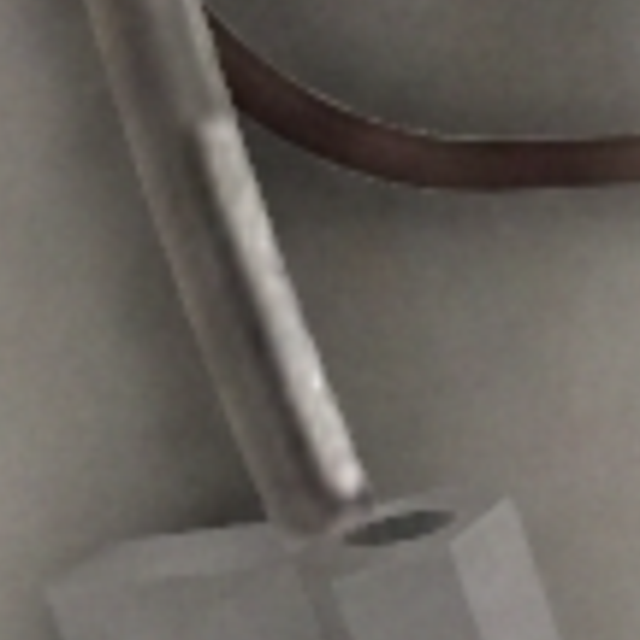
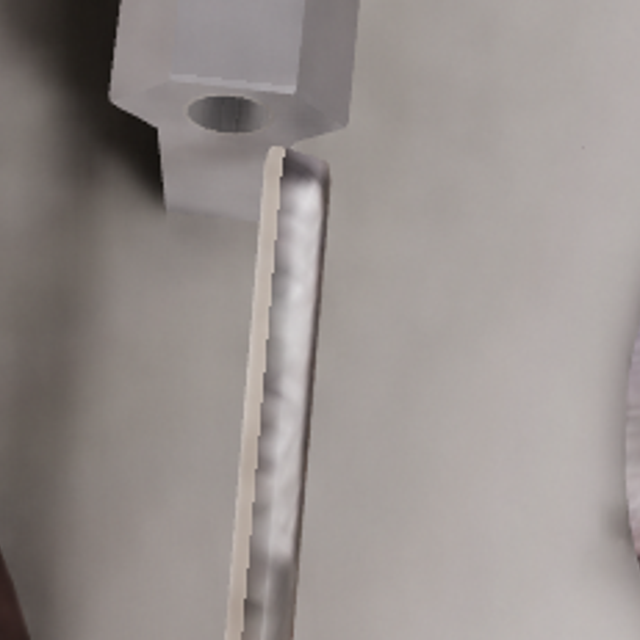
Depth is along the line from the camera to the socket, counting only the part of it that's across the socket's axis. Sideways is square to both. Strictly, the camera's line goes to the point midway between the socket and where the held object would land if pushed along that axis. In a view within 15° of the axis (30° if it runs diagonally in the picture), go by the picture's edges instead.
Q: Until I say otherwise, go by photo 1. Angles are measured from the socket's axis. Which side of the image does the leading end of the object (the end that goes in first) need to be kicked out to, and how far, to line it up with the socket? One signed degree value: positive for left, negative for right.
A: 4°

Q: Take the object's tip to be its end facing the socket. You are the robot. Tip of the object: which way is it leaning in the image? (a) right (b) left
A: a

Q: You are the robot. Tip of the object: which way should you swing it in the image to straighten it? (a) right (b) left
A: b

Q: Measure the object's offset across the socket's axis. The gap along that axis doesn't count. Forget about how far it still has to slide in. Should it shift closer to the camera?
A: No

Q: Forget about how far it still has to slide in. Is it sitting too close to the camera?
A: Yes

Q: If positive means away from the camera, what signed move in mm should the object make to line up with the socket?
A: +3.4 mm

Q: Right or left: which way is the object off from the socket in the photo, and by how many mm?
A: Left, 5.5 mm
